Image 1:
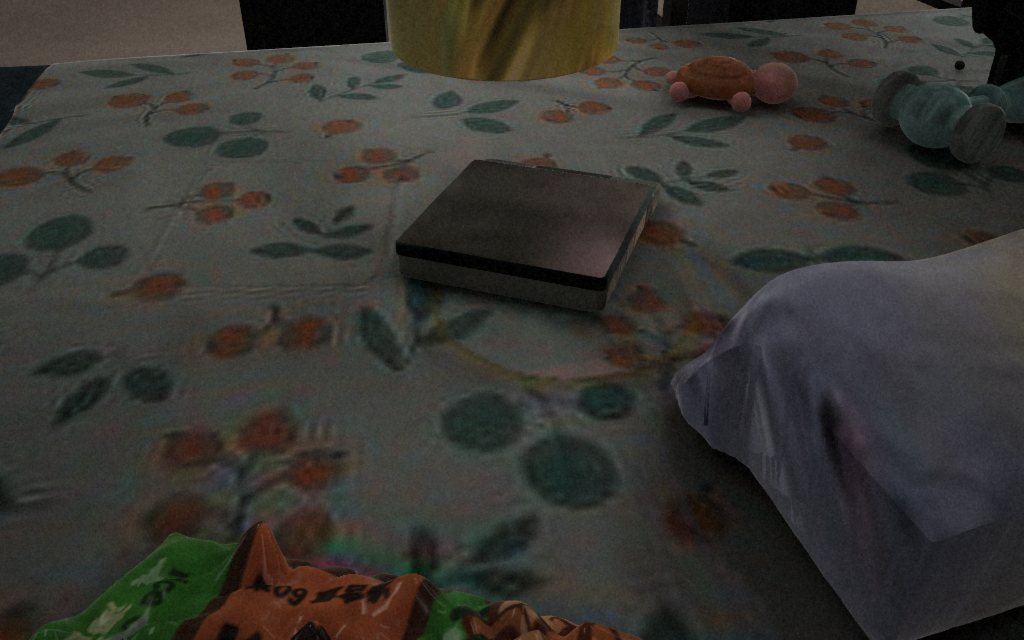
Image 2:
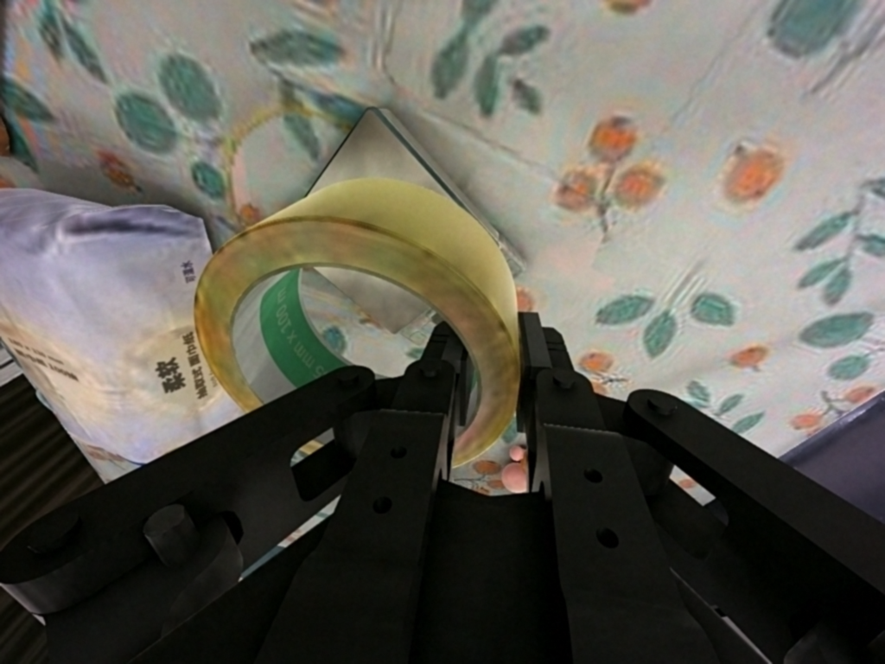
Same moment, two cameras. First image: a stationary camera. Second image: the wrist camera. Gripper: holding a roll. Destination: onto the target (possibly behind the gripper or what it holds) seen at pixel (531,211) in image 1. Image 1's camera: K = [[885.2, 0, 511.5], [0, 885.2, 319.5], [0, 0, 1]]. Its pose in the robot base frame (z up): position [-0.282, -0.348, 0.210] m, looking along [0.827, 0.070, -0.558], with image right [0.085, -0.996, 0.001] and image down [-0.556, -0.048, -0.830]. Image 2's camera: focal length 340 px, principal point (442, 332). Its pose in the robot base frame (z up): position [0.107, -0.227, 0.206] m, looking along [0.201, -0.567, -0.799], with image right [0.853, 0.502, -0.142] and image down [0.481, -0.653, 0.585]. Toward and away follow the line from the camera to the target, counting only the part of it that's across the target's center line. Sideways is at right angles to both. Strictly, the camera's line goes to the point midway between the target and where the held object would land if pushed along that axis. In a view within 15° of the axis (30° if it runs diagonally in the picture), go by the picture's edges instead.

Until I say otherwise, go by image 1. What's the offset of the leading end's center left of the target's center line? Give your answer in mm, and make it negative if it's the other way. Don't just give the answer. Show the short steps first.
Leading end at (504, 42), target at (531, 211)
Gap along the axis ≈ 72.9 mm
Pushed straight on, it lands at (505, 192)
Its miss has a component of 26.0 px left
Scale that way ≈ 2.08 px/mm
Offset = 26.0 / 2.08 = 12.5 mm
Answer: 12.5
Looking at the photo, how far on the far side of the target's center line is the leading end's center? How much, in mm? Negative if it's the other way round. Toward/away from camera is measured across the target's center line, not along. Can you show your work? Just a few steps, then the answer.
Image 1: leading end at (504, 42), target at (531, 211)
Image 2: leading end at (391, 309), target at (384, 243)
Let g be the gap along the axis, d the offset away from image 1's camera, and s the offset to the right in image 1
s ≈ -12.5 mm
In image 1 it looks 74.3 mm out along the axis: 0.89 g + 0.45 d + 0.01 s = 74.3
In image 2 it looks 17.6 mm across the axis (right is positive): 0.98 d + 0.22 s = 17.6
Solving: g = 73.1 mm, d = 20.8 mm
Answer: 20.8
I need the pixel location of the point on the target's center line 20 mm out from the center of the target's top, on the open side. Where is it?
(531, 172)
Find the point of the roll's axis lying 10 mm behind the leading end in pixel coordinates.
(504, 20)
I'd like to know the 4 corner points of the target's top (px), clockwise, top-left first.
(472, 157), (655, 184), (606, 280), (391, 242)
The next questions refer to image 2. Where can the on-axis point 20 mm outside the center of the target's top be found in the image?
(373, 257)
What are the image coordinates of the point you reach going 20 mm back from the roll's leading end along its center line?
(376, 338)
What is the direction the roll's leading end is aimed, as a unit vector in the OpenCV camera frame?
[0.15, -0.57, 0.80]
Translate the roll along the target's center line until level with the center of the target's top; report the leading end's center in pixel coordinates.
(424, 242)
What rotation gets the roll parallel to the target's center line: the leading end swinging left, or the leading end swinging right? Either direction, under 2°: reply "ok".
ok
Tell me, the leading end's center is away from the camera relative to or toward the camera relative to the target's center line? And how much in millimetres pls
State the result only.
toward, 15.0 mm
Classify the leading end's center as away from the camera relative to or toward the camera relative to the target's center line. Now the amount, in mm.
toward, 15.0 mm
